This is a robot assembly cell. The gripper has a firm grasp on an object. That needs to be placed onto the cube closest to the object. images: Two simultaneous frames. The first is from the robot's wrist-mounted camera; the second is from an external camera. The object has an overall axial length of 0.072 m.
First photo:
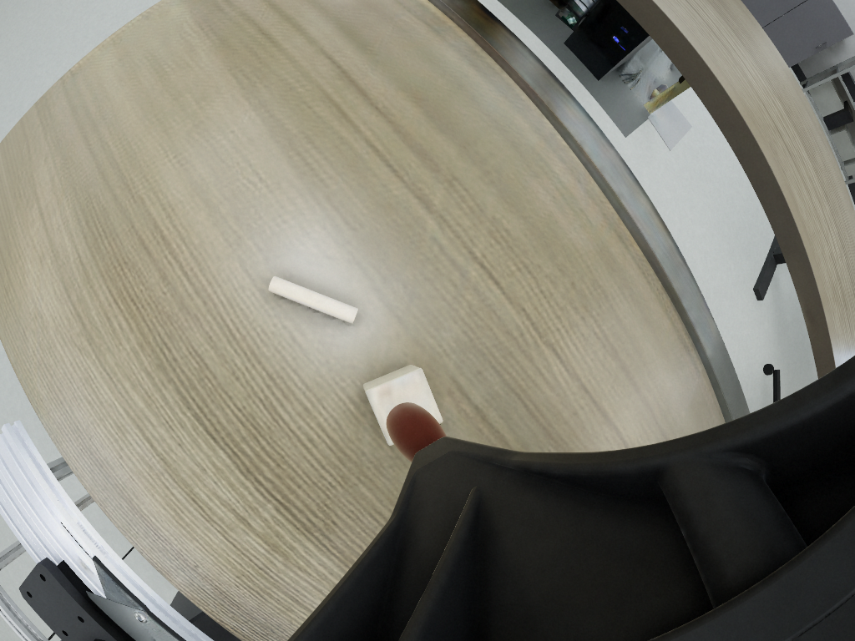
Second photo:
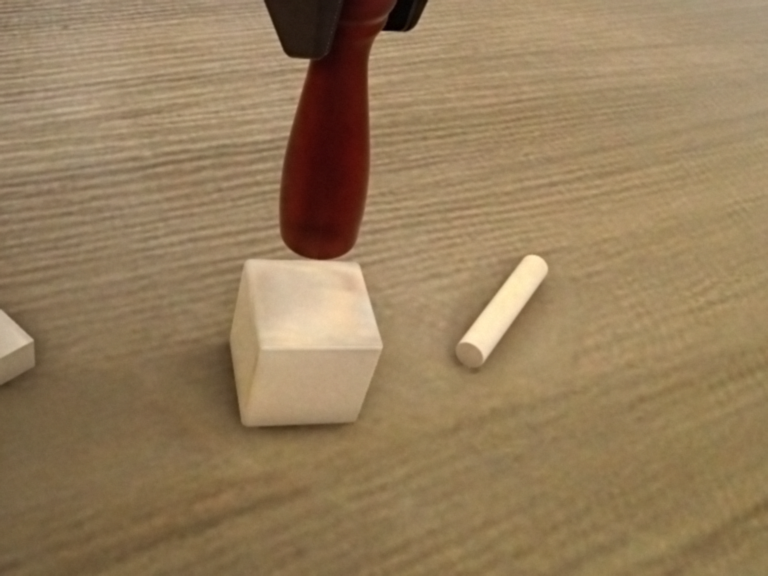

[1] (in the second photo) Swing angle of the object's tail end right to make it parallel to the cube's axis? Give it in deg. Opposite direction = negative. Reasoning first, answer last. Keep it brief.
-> Leading end at (318, 234)
50 mm back along its center line: (338, 45)
If it were straight, that would be at (365, 41)
The difference has a component of 25.0 px left
At about 5.24 px/mm, that's 25.0 / 5.24 = 4.8 mm
Its tail end leans asin(4.8 / 50) = 6° that way, so its leading end points right
Answer: 6

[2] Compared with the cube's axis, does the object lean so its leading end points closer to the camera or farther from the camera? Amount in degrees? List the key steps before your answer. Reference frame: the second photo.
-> Leading end at (318, 234)
50 mm back along its center line: (338, 45)
If it were straight, that would be at (365, 41)
The difference has a component of 9.5 px closer to the camera
At about 2.6 px/mm, that's 9.5 / 2.6 = 3.7 mm
Its tail end leans asin(3.7 / 50) = 4° that way, so its leading end points farther from the camera
Answer: 4° farther

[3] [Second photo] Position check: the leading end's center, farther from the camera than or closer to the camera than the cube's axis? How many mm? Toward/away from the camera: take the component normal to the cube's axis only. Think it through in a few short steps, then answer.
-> The second photo: leading end at (318, 234), cube at (312, 299)
The first photo: leading end at (406, 421), cube at (405, 408)
Let g be the gap along the axis, d the offset away from the second photo's camera, and s the offset to the right in the second photo
s ≈ -2.4 mm
In the second photo it looks 14.8 mm out along the axis: 0.72 g + 0.69 d = 14.8
In the first photo it looks 4.5 mm out along the axis: 0.25 g - 0.59 d - 0.77 s = 4.5
Solving: g = 17.7 mm, d = 3.0 mm
Answer: 3.0 mm farther
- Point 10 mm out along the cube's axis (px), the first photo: (409, 412)
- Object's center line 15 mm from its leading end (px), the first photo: (415, 433)
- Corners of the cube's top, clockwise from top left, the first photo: (365, 391), (422, 367), (444, 422), (389, 447)
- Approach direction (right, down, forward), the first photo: [-0.22, 0.04, 0.97]
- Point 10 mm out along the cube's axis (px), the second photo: (320, 269)
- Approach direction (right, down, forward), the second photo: [-0.23, 0.71, 0.67]
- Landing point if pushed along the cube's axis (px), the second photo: (305, 289)
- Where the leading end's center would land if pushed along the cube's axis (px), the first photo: (399, 413)

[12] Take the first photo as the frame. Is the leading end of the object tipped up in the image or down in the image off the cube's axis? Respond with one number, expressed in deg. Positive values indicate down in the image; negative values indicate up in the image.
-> -5
